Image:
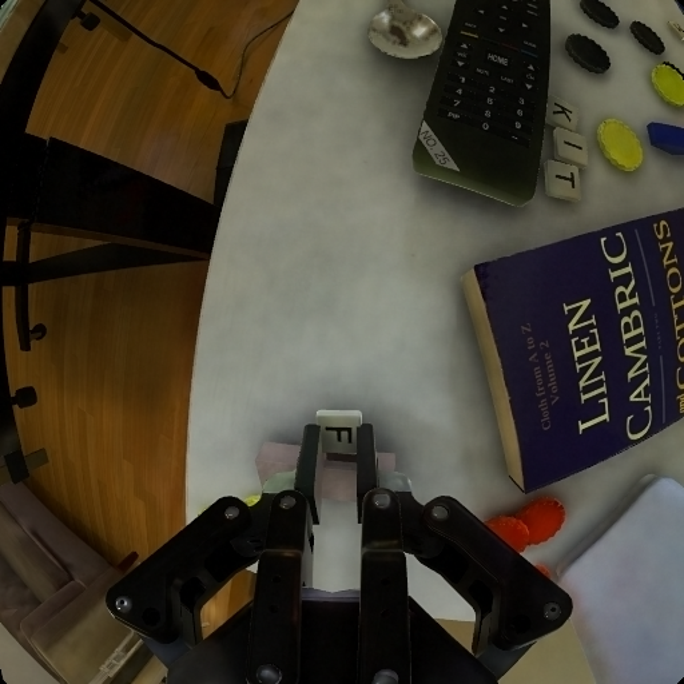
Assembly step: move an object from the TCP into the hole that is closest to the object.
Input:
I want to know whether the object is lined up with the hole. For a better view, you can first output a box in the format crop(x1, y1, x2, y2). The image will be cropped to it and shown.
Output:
crop(270, 370, 410, 510)
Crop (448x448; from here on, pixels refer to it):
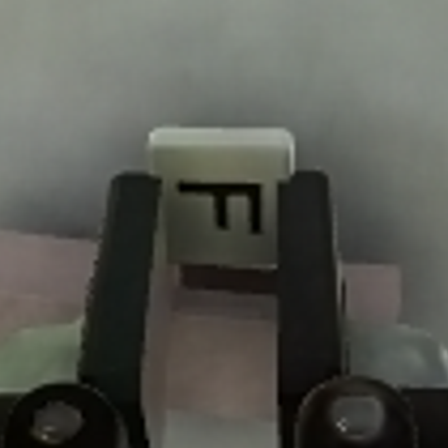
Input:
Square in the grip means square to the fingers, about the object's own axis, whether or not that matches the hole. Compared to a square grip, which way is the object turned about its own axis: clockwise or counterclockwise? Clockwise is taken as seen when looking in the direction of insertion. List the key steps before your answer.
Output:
Across its leading end, its midline runs from [155, 256] to [293, 260]
Square in the fingers, that would run from [154, 259] to [293, 257]
So it's rolled about 5° clockwise
=> Clockwise
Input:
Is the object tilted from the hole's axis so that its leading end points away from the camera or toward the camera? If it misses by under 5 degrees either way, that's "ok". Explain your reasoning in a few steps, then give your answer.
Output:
If it were straight, the object would be seen about 49° from end-on
It's seen about 58° from end-on
Its rear end leans 58 - 49 = 9° away from the camera, so its leading end points toward the camera
=> Toward
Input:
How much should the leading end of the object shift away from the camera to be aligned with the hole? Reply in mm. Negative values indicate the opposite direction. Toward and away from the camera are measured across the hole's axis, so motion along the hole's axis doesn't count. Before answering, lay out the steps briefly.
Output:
Leading end at [223, 259], hole at [241, 280]
Gap along the axis ≈ 9.4 mm
Pushed straight in, it lands at [226, 307]
Its miss has a component of 26.9 px toward the camera
Scale that way ≈ 4.57 px/mm
Offset = 26.9 / 4.57 = 5.9 mm
=> 5.9
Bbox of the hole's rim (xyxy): [171, 262, 310, 298]
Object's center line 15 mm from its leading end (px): [220, 164]
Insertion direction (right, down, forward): [0.03, 0.93, 0.37]
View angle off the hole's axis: 48 degrees
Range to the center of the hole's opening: 15.9 cm
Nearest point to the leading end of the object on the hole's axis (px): [239, 231]
